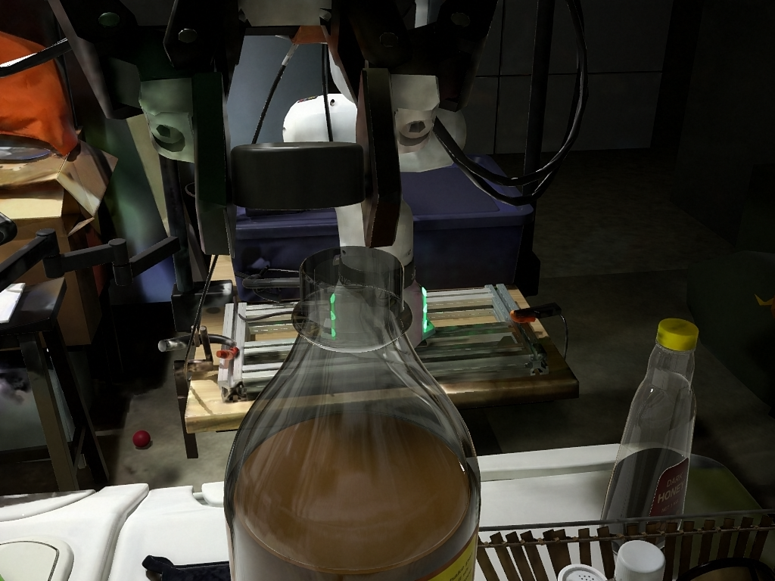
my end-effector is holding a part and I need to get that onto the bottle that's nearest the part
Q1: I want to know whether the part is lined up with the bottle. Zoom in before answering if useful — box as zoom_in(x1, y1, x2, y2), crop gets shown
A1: zoom_in(150, 80, 500, 430)
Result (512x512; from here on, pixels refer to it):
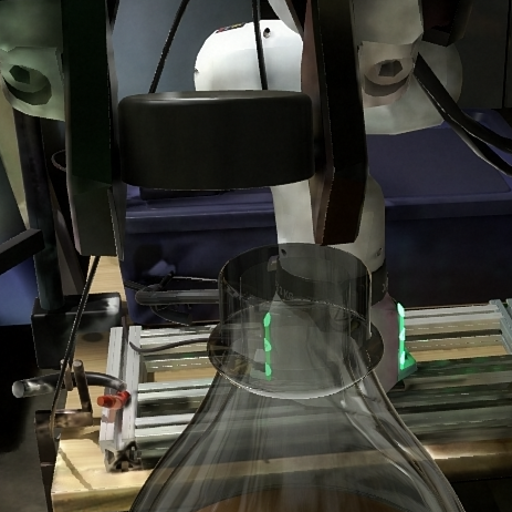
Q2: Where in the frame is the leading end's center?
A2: [219, 177]
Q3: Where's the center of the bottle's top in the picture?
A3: [294, 269]
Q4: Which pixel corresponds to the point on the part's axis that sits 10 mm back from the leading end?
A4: [216, 112]
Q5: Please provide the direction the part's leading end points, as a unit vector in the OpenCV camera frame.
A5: [0.02, 0.97, 0.24]
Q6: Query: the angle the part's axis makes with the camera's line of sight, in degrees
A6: 83°
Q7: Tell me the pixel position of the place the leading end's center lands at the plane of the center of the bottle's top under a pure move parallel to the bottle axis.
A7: [223, 262]
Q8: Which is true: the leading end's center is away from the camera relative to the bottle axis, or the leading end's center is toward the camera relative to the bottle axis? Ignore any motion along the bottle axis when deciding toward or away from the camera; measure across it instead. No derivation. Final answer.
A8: away
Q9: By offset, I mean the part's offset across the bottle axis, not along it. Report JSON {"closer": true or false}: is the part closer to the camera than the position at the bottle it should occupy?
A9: {"closer": false}
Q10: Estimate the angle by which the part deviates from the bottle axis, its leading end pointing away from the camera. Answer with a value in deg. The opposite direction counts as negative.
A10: -12
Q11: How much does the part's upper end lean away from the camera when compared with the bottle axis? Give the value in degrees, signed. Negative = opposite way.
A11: +12
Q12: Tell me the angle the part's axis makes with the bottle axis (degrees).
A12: 12°
